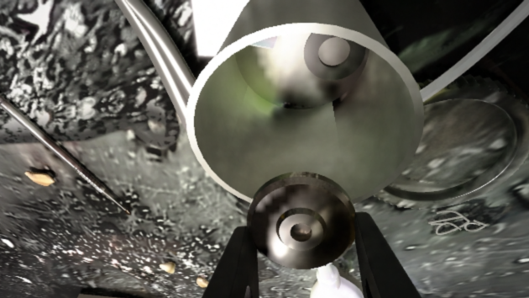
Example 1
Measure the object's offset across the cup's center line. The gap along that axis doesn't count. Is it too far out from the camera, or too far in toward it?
Too far out from the camera, 23.5 mm.
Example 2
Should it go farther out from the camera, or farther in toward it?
Farther in toward the camera, 23.5 mm.
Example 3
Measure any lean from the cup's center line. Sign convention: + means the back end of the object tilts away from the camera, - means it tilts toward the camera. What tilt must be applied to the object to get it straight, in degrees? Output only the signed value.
+19
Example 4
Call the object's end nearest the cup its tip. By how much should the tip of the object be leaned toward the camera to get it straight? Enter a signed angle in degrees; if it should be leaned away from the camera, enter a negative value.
19°
